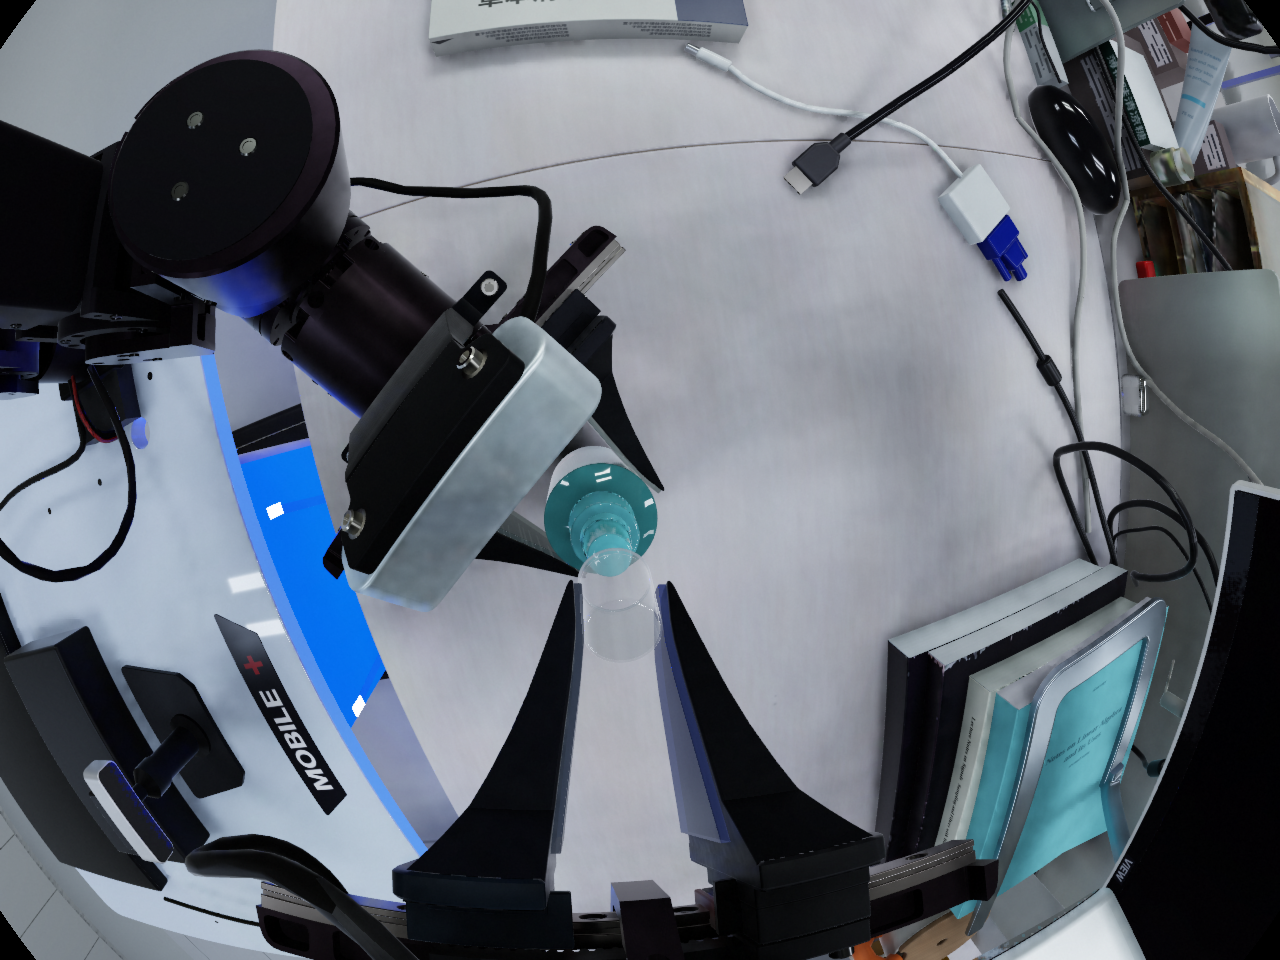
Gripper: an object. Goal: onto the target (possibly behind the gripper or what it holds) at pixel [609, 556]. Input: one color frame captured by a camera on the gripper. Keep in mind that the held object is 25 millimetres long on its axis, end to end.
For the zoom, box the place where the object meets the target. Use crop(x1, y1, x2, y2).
crop(560, 490, 710, 640)
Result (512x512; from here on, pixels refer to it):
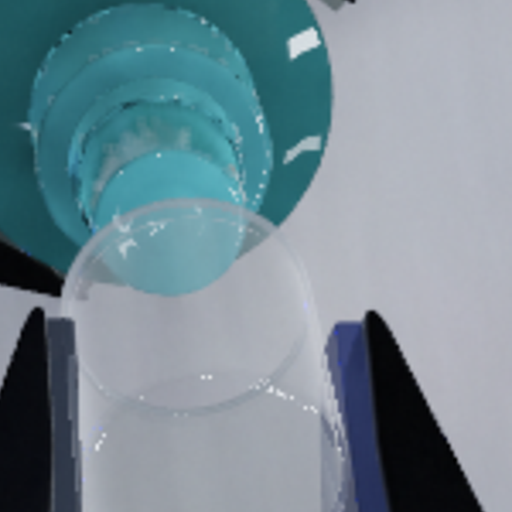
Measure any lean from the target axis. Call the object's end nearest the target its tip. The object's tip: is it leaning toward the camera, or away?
toward
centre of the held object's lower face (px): (186, 309)
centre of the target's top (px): (170, 226)
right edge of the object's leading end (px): (310, 285)
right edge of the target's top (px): (247, 210)
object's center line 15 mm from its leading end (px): (202, 409)
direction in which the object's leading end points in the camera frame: [-0.12, -0.33, 0.94]
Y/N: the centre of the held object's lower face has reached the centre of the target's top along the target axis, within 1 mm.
no
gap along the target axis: 22.8 mm
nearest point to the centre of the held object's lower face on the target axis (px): (188, 313)
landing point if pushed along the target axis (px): (168, 222)
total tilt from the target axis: 9 deg
